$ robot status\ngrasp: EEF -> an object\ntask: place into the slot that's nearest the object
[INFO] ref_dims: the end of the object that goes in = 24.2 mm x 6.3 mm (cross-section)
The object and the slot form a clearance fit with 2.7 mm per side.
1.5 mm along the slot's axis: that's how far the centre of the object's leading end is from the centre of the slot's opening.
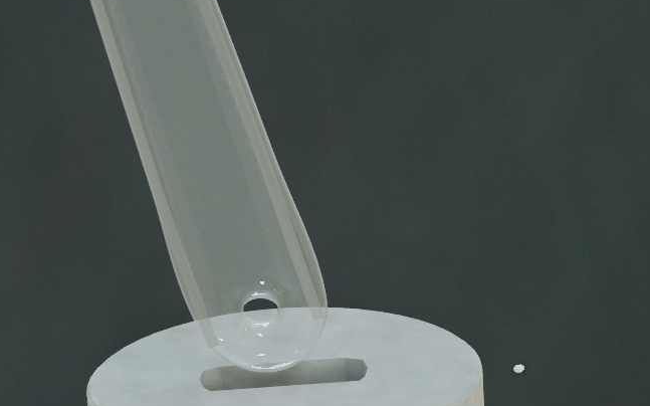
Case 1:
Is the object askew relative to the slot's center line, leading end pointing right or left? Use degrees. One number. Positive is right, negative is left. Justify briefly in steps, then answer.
Leading end at (282, 366)
50 mm back along its center line: (196, 126)
If it were straight, that would be at (264, 92)
The difference has a component of 69.3 px left
At about 5.91 px/mm, that's 69.3 / 5.91 = 11.7 mm
Its back end leans asin(11.7 / 50) = 14° that way, so its leading end points right
Answer: +14
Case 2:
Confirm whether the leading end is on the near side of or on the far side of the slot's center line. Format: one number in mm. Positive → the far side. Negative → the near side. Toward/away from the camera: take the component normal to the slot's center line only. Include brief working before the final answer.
Leading end at (282, 366), slot at (283, 374)
Gap along the axis ≈ 1.5 mm
Pushed straight in, it lands at (282, 374)
Its miss has a component of 0.1 px to the near side
Scale that way ≈ 2.04 px/mm
Offset = 0.1 / 2.04 = 0.0 mm
Answer: 0.0
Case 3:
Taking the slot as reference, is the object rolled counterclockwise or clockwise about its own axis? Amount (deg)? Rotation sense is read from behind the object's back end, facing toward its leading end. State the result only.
3 degrees clockwise
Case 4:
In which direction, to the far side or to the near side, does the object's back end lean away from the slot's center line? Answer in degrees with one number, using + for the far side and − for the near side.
-11
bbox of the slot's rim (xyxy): [199, 358, 367, 390]
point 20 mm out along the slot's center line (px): (276, 266)
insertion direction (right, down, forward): [0.07, 0.94, 0.33]
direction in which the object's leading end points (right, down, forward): [0.30, 0.82, 0.49]
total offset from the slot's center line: 0.1 mm
